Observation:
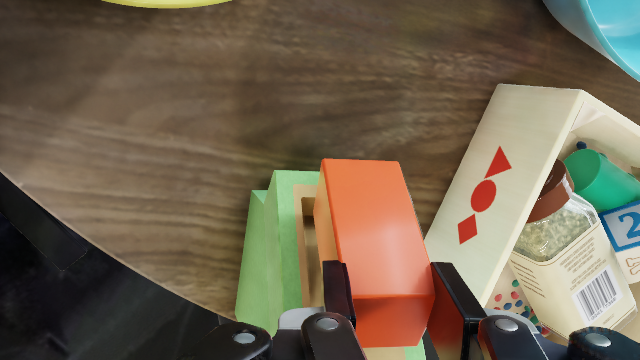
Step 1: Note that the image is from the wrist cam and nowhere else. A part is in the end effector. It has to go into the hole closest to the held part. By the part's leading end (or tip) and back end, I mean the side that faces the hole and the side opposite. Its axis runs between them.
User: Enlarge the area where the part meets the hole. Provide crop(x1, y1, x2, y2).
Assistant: crop(210, 60, 510, 360)
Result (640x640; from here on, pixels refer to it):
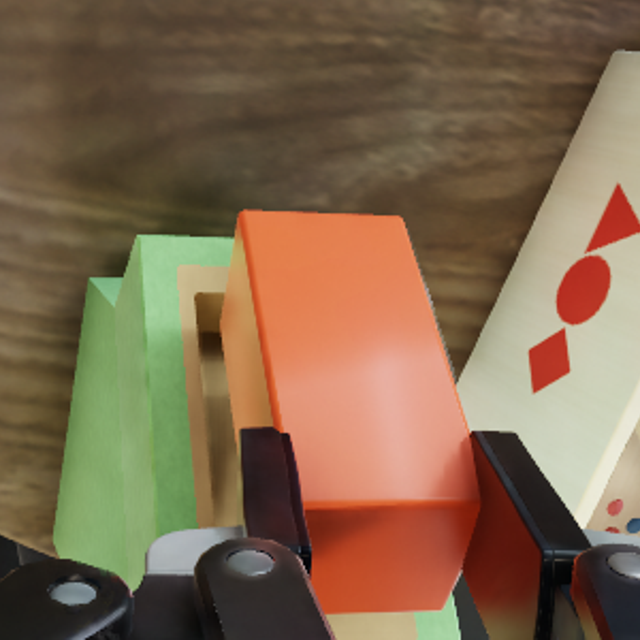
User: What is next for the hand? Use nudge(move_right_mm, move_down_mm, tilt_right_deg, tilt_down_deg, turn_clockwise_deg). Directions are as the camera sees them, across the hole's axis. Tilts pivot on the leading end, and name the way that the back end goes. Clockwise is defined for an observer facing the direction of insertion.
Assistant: nudge(-2.5, -5.9, 4, 15, -2)
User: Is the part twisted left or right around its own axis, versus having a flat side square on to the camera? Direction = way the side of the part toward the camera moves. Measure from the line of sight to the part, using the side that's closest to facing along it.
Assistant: Right
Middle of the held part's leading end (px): (320, 455)
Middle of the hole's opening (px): (290, 442)
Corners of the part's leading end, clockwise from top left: (218, 324), (369, 327), (444, 613), (258, 618)
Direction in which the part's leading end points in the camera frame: [-0.15, 0.72, 0.68]
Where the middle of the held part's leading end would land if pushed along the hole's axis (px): (304, 475)
